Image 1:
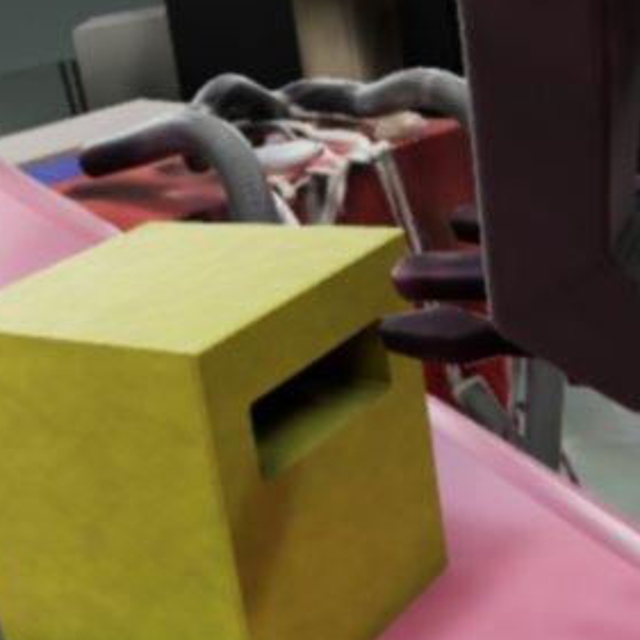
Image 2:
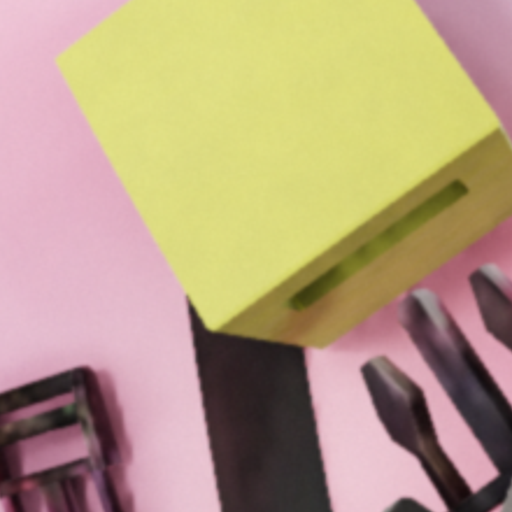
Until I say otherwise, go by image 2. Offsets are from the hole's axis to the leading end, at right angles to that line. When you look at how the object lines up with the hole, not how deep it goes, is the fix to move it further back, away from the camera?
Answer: Yes
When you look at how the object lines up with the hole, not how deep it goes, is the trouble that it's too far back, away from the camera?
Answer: No
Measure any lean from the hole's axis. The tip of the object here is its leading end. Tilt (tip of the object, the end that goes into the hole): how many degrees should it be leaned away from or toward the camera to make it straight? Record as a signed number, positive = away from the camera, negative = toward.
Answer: -3°
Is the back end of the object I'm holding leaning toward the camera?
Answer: Yes.
